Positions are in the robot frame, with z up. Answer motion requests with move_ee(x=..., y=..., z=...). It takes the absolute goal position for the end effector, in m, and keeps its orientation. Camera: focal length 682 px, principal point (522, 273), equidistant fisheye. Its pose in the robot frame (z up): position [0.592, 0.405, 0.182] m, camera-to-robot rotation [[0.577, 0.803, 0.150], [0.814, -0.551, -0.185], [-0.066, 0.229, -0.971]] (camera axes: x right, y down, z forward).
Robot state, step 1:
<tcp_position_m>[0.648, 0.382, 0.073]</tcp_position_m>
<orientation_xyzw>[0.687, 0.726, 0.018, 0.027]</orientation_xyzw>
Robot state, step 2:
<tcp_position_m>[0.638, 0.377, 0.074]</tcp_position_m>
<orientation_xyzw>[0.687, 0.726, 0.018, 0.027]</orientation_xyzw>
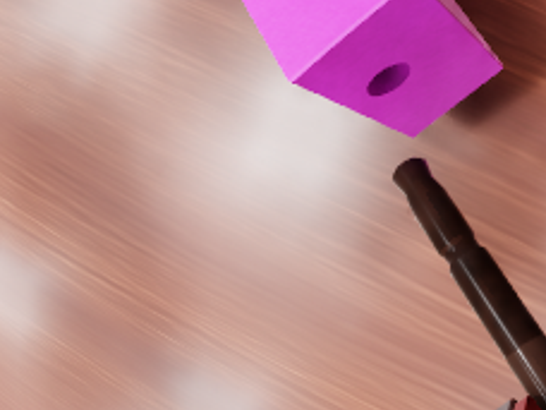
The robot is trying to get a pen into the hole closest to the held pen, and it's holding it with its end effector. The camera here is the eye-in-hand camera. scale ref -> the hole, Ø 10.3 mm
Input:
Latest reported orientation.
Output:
[0.687, 0.726, 0.018, 0.027]
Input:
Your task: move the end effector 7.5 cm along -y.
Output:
move_ee(x=0.638, y=0.302, z=0.074)
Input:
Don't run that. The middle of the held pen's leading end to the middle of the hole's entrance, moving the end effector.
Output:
move_ee(x=0.621, y=0.384, z=0.073)
